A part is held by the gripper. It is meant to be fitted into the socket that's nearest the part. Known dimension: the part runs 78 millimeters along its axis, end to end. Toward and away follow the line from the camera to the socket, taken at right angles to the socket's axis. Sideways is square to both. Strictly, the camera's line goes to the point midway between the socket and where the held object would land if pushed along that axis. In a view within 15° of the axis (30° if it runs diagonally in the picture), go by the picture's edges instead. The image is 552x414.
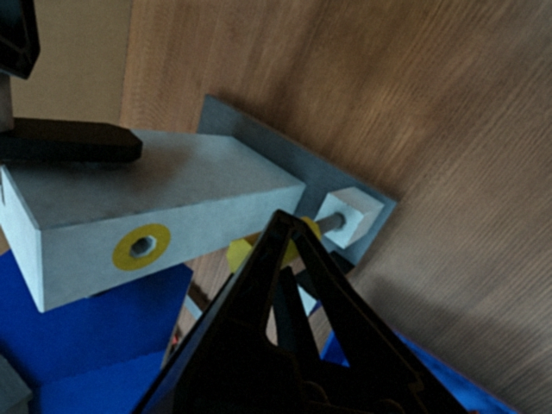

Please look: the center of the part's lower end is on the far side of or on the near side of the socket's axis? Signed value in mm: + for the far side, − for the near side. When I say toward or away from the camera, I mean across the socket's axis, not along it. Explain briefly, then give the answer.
Leading end at (338, 219), socket at (336, 220)
Gap along the axis ≈ 0.2 mm
Pushed straight in, it lands at (338, 219)
Its miss has a component of 2.7 px to the near side
Scale that way ≈ 1.57 px/mm
Offset = 2.7 / 1.57 = 1.7 mm
Answer: -1.7

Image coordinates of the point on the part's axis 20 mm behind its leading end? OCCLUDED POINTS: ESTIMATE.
(321, 226)

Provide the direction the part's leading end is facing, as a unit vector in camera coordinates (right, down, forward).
[0.61, -0.15, 0.78]

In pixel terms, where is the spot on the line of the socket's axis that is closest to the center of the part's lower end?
(335, 220)
